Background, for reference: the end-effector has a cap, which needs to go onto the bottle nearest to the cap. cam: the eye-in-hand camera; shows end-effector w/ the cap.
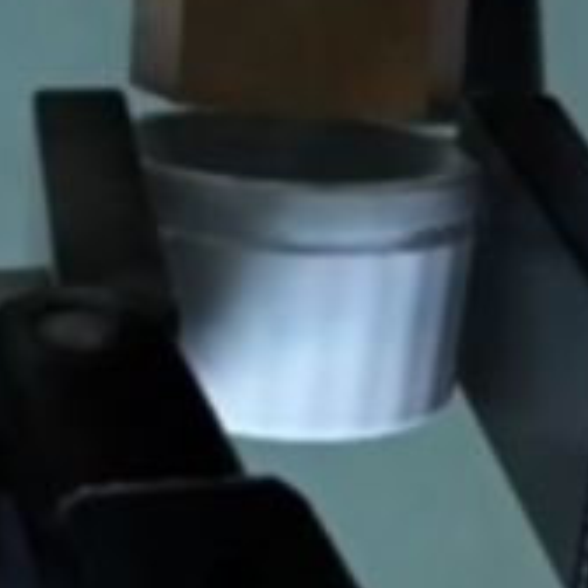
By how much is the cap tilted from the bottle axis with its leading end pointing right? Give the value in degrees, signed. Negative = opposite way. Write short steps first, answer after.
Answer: Leading end at x=285, y=144
10 mm back along its center line: x=278, y=269
If it were straight, that would be at x=279, y=270
The difference has a component of 0.4 px left
At about 13.09 px/mm, that's 0.4 / 13.09 = 0.0 mm
Its tail end leans asin(0.0 / 10) = 0° that way
Answer: 0
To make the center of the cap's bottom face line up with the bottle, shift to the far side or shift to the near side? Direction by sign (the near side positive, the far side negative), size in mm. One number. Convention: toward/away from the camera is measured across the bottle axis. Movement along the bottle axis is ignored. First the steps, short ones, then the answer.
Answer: Leading end at x=285, y=144, bottle at x=293, y=91
Gap along the axis ≈ 4.4 mm
Pushed straight on, it lands at x=289, y=88
Its miss has a component of 3.1 px to the far side
Scale that way ≈ 2.02 px/mm
Offset = 3.1 / 2.02 = 1.5 mm
Answer: +1.5
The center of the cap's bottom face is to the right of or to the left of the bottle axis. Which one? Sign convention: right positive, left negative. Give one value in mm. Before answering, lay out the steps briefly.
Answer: Leading end at x=285, y=144, bottle at x=293, y=91
Gap along the axis ≈ 4.4 mm
Pushed straight on, it lands at x=289, y=88
Its miss has a component of 4.4 px left
Scale that way ≈ 13.34 px/mm
Offset = 4.4 / 13.34 = 0.3 mm
Answer: -0.3
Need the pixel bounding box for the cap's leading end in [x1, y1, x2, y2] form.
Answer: [90, 106, 488, 190]
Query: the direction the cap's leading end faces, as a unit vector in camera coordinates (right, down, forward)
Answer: [0.02, -0.98, -0.18]
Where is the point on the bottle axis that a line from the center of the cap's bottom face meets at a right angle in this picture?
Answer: x=290, y=148
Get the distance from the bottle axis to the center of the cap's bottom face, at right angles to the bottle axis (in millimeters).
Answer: 1.5
